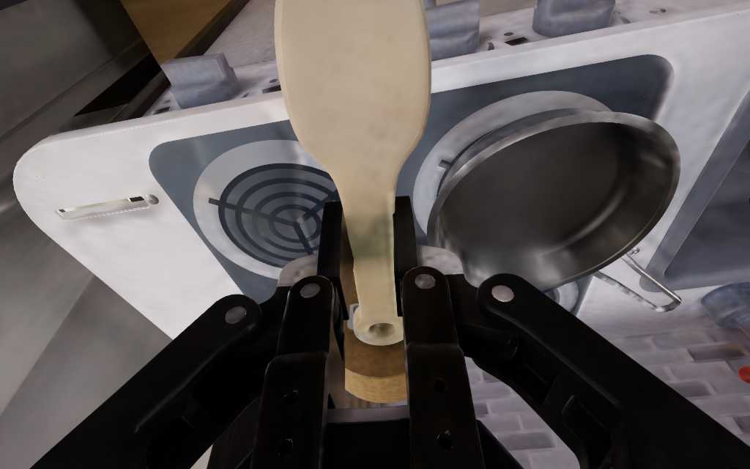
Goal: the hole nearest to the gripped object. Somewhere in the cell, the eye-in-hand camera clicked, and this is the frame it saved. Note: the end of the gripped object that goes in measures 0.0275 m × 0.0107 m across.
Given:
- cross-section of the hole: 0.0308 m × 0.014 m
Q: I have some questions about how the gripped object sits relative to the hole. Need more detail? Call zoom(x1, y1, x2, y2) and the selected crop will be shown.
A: zoom(190, 160, 490, 460)
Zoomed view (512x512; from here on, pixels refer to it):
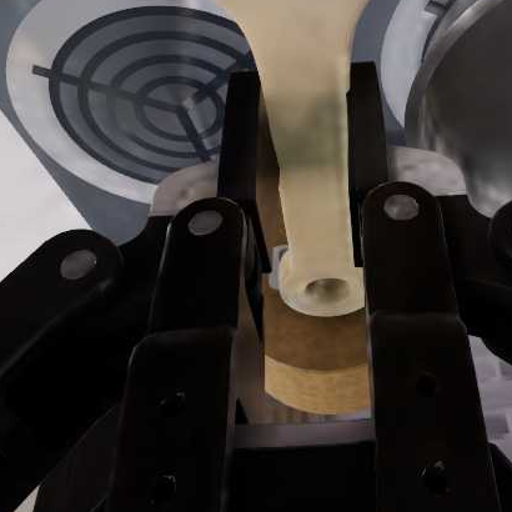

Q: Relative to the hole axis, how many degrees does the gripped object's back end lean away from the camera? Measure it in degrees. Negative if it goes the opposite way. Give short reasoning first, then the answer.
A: If it were straight, the gripped object would be seen about 28° from end-on
It's seen about 32° from end-on
Its back end leans 32 - 28 = 4° farther from the camera, so its leading end points closer to the camera
Answer: 4

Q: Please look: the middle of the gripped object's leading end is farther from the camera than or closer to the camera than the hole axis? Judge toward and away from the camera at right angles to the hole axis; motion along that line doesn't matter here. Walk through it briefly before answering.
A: Leading end at [330, 303], hole at [326, 263]
Gap along the axis ≈ 0.8 mm
Pushed straight in, it lands at [330, 304]
Its miss has a component of 41.0 px closer to the camera
Scale that way ≈ 2.92 px/mm
Offset = 41.0 / 2.92 = 14.0 mm
Answer: closer
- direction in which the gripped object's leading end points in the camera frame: [0.07, 0.74, 0.67]
